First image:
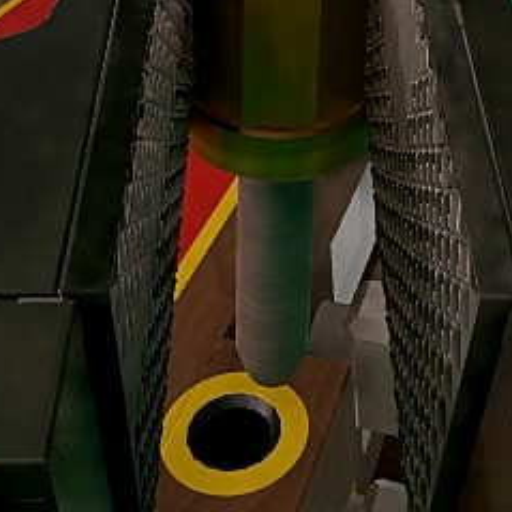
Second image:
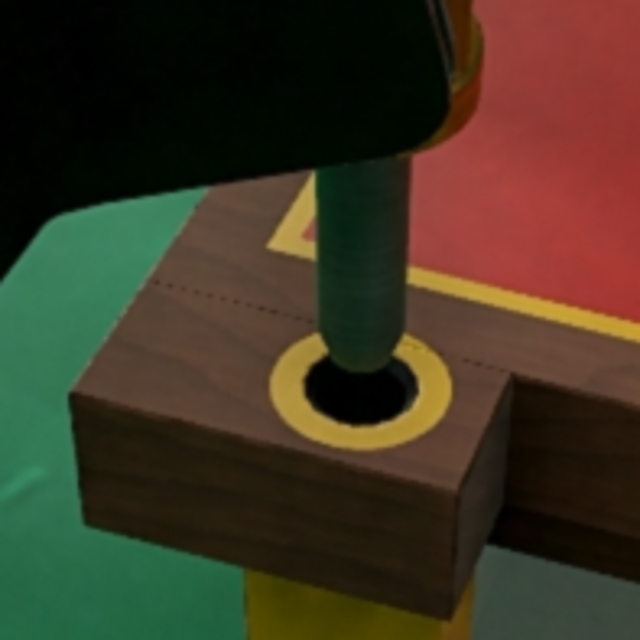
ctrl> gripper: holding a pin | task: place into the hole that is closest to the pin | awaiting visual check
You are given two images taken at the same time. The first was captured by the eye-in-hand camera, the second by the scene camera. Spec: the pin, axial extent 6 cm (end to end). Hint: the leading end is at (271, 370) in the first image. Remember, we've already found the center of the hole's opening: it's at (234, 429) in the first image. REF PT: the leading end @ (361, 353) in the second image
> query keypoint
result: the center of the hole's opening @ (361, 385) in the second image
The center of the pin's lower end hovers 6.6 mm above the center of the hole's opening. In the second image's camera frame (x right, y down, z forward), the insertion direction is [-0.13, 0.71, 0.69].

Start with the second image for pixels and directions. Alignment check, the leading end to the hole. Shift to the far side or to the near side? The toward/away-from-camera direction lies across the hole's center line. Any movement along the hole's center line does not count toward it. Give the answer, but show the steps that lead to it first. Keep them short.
The second image: leading end at (361, 353), hole at (361, 385)
The first image: leading end at (271, 370), hole at (234, 429)
Let g be the gap along the axis, d the offset away from the second image's camera, and s the offset to the right in the second image
s ≈ -0.1 mm
In the second image it looks 2.2 mm out along the axis: 0.73 g + 0.68 d = 2.2
In the first image it looks 3.7 mm across the axis (right is positive): -0.99 d + 0.15 s = 3.7
Solving: g = 6.5 mm, d = -3.8 mm
Answer: far side
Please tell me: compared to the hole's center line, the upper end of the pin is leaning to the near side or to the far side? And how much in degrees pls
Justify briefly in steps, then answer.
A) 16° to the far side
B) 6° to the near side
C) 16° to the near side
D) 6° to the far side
If it were straight, the pin would be seen about 48° from end-on
It's seen about 42° from end-on
Its upper end leans 48 - 42 = 6° to the near side, so its leading end points to the far side
Answer: B
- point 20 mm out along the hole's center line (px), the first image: (212, 245)
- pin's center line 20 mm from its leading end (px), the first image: (276, 173)
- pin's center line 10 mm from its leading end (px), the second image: (362, 250)
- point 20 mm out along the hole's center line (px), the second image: (365, 163)
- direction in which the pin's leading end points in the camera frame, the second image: [-0.14, 0.64, 0.76]
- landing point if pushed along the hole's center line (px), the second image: (359, 422)
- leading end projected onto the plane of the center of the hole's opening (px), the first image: (277, 428)
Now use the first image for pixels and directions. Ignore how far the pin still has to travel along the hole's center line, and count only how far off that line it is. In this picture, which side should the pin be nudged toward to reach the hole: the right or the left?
It should be nudged toward the left.
